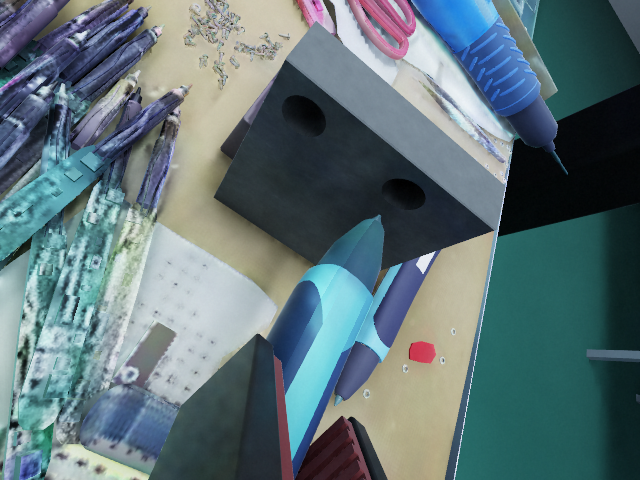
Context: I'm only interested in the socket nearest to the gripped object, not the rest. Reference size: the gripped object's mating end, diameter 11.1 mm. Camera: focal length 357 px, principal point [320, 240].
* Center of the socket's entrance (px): [403, 194]
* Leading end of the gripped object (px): [379, 216]
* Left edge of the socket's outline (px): [381, 187]
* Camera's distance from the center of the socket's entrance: 12.1 cm
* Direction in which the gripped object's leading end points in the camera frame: [0.47, -0.67, 0.57]
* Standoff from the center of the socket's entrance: 7.3 mm
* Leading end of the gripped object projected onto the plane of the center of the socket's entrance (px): [386, 200]
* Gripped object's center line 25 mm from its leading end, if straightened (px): [353, 278]

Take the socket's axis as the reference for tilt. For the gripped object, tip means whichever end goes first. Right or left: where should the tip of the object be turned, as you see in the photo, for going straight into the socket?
left

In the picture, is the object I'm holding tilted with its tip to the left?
No

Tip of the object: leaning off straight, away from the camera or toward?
Away

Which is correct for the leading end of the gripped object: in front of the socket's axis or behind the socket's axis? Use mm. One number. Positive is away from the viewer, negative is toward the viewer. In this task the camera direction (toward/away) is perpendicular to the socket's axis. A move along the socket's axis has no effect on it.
5.6

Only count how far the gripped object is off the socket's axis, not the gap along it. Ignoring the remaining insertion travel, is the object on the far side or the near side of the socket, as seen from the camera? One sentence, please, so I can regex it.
It is on the far side.
